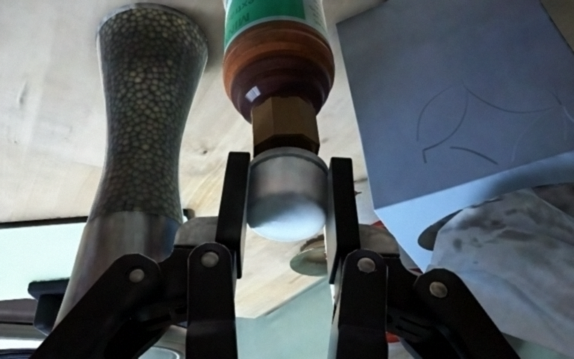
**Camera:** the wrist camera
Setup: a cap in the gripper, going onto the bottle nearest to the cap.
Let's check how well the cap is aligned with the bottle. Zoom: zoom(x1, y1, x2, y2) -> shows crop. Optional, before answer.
zoom(240, 110, 380, 250)
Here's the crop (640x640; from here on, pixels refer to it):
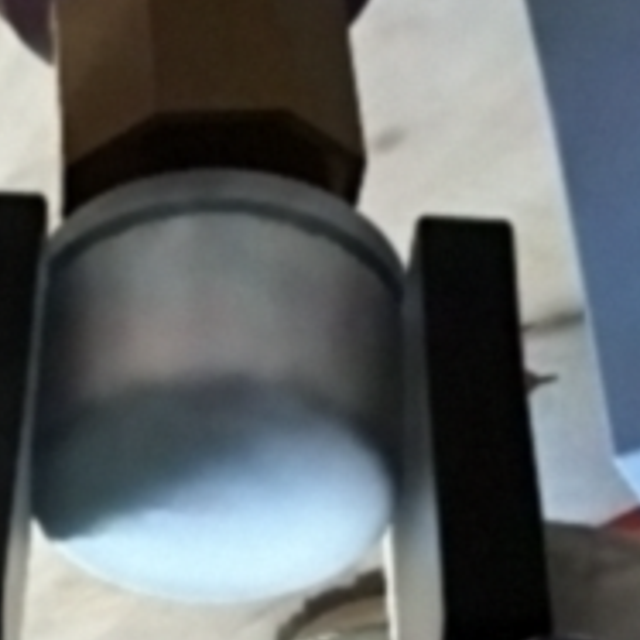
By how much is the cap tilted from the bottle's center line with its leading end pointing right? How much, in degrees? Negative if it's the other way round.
+5
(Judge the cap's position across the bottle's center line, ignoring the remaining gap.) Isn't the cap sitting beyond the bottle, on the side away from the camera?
Yes
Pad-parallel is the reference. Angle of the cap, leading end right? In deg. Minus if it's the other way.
0
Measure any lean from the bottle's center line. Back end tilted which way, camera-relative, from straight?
Toward the camera.
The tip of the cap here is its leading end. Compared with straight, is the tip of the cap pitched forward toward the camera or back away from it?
The tip is pitched back away from the camera.
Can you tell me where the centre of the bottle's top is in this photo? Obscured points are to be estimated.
(212, 200)
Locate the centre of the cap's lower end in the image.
(218, 303)
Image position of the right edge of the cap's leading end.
(411, 297)
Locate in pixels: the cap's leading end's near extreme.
(208, 165)
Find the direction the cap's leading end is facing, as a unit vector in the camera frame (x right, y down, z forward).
[0.02, -0.75, 0.66]
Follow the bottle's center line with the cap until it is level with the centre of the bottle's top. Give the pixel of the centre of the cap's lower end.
(213, 249)
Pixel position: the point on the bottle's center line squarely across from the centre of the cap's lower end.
(217, 256)
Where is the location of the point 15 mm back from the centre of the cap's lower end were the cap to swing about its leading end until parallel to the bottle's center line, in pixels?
(234, 473)
